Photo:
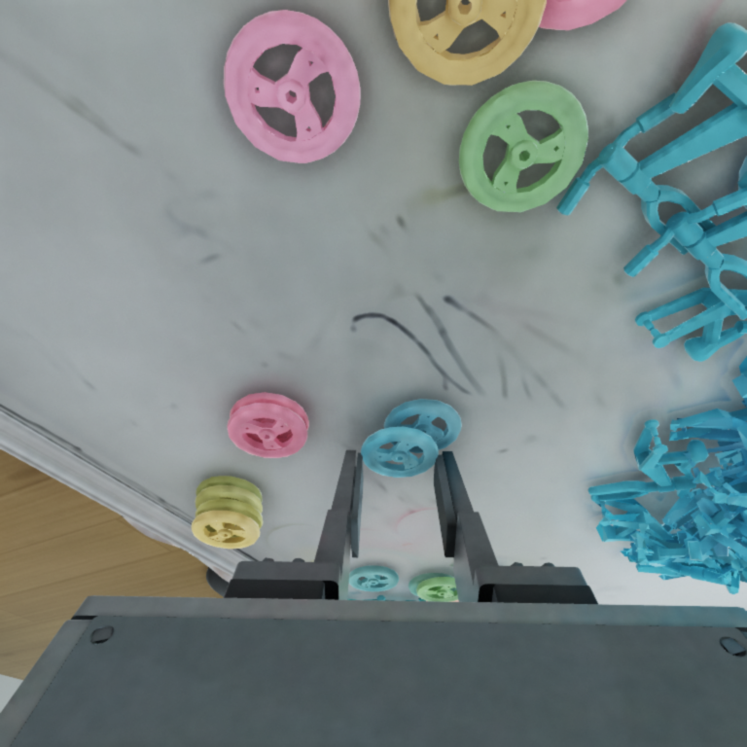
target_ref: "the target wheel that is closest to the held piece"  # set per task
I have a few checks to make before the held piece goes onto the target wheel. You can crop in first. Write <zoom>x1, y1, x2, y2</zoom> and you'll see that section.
<zoom>310, 340, 530, 560</zoom>
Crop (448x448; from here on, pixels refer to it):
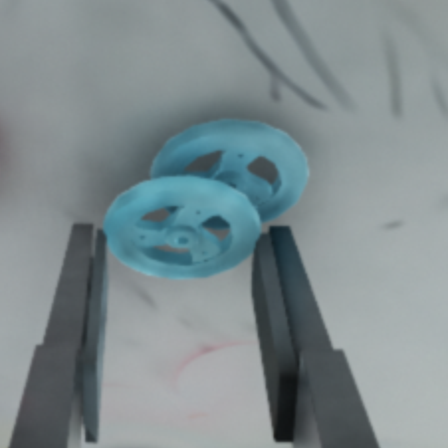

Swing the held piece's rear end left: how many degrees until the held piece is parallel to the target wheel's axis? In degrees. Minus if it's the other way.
-1

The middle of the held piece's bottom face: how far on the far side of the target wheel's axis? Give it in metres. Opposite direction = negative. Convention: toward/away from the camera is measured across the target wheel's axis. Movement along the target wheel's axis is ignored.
0.007

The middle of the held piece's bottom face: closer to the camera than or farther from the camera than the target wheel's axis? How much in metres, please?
Farther, 0.007 m

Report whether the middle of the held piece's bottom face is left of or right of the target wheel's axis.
Left

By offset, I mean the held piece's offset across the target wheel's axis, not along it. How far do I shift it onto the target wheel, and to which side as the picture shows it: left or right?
10 mm to the right

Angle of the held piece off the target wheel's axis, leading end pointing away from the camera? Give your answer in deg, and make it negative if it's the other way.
-1

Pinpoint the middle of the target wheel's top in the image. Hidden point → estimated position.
(229, 187)

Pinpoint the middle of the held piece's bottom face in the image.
(181, 219)

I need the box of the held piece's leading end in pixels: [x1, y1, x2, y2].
[105, 171, 258, 262]

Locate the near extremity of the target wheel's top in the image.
(227, 135)

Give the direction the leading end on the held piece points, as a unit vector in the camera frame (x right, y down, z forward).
[0.03, -0.71, 0.70]

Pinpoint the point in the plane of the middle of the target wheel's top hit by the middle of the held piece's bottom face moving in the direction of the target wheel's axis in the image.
(181, 210)

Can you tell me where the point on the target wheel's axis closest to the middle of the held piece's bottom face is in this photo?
(230, 195)
